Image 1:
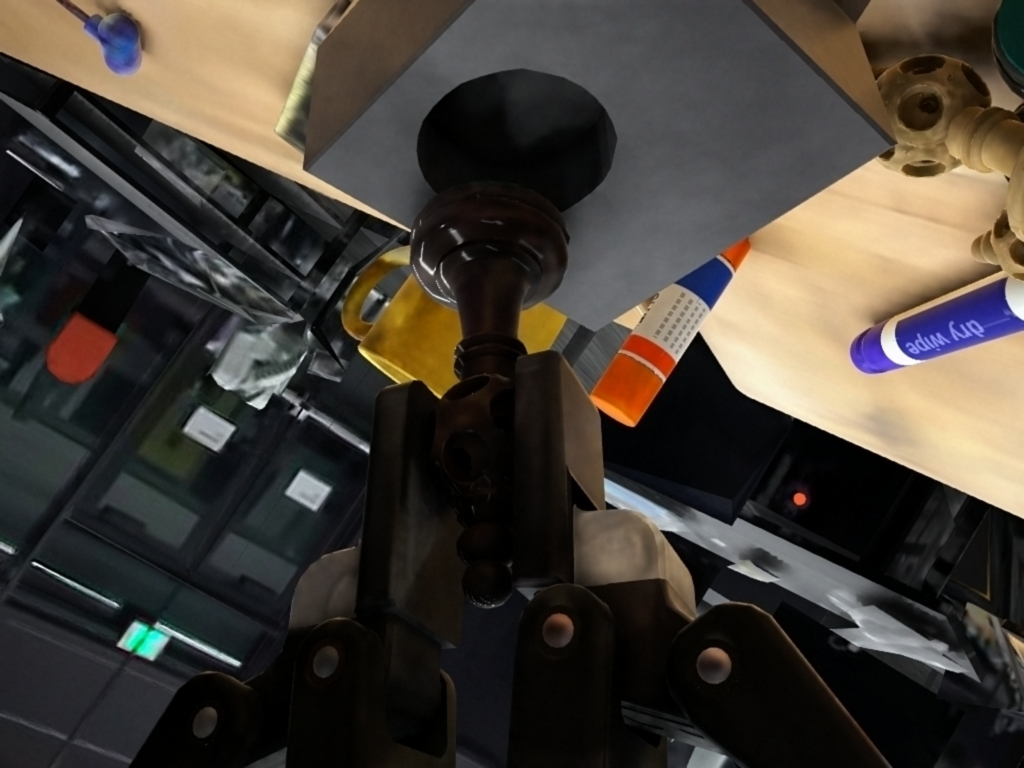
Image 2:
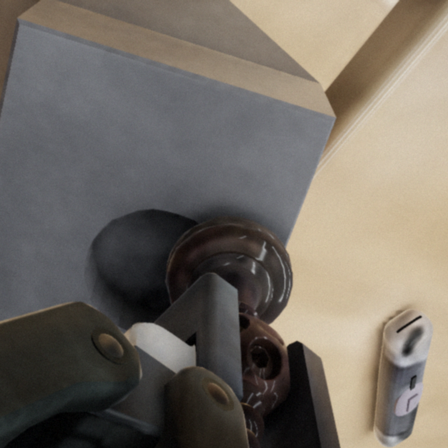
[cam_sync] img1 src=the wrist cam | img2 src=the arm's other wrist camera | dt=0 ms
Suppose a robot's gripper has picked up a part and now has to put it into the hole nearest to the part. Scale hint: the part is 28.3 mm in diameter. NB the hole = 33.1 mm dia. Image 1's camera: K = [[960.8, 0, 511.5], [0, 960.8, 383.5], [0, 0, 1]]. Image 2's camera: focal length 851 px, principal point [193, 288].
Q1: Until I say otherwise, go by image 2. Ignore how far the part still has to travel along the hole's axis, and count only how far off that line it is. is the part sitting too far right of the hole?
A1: yes
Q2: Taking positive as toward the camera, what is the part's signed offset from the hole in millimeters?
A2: +4.1 mm
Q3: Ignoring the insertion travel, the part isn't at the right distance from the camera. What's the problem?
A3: It's too close to the camera.
